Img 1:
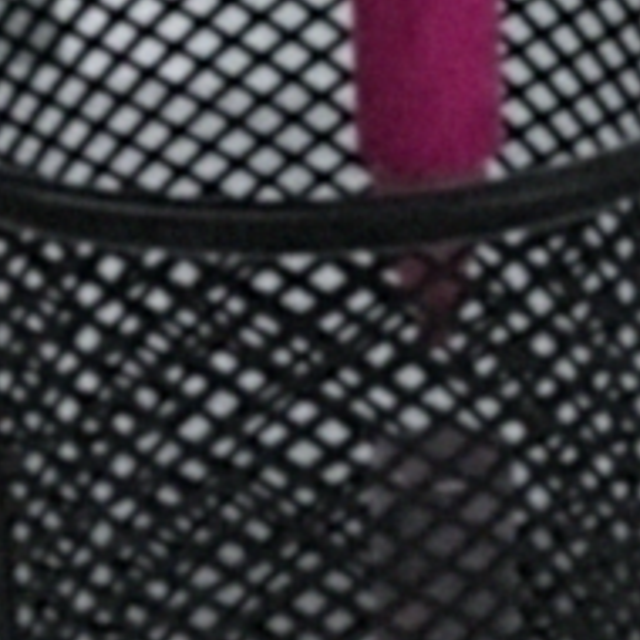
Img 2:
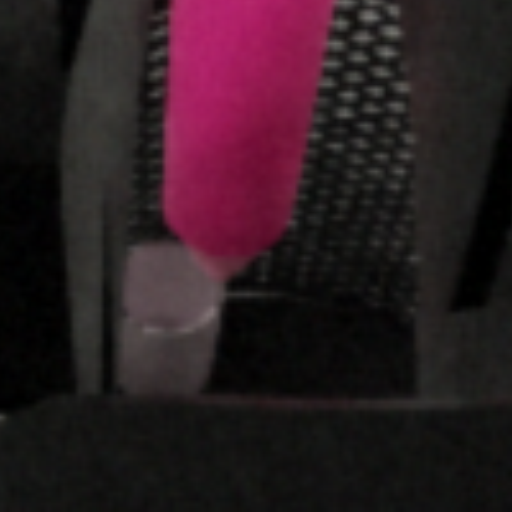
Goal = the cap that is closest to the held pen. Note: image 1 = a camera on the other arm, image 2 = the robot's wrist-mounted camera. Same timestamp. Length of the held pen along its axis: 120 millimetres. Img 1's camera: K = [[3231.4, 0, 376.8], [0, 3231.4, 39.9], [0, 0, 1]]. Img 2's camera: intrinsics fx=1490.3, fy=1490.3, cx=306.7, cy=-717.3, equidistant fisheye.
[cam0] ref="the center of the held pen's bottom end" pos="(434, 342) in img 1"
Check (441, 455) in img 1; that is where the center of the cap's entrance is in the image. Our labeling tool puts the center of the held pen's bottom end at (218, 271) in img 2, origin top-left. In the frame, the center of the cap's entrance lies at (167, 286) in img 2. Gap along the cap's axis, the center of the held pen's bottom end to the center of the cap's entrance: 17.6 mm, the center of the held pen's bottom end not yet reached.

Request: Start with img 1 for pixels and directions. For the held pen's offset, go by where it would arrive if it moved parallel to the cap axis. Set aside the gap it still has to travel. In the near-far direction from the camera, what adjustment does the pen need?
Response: Move it farther from the camera.
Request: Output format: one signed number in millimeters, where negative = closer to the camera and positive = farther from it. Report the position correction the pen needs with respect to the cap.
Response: 7.9
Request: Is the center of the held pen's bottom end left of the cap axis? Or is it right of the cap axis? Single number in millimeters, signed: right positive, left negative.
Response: -0.5
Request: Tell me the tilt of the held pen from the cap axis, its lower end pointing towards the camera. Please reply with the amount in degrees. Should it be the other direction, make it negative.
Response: 0.4
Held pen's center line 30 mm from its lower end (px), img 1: (426, 82)
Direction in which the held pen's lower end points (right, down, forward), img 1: [0.03, 0.94, 0.33]
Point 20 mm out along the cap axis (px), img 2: (172, 232)
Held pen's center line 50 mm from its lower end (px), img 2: (240, 96)
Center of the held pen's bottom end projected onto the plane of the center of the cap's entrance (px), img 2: (211, 317)
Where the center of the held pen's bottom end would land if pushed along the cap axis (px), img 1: (437, 488)
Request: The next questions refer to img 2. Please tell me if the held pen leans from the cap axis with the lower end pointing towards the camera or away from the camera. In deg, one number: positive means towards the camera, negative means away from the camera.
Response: -0.4
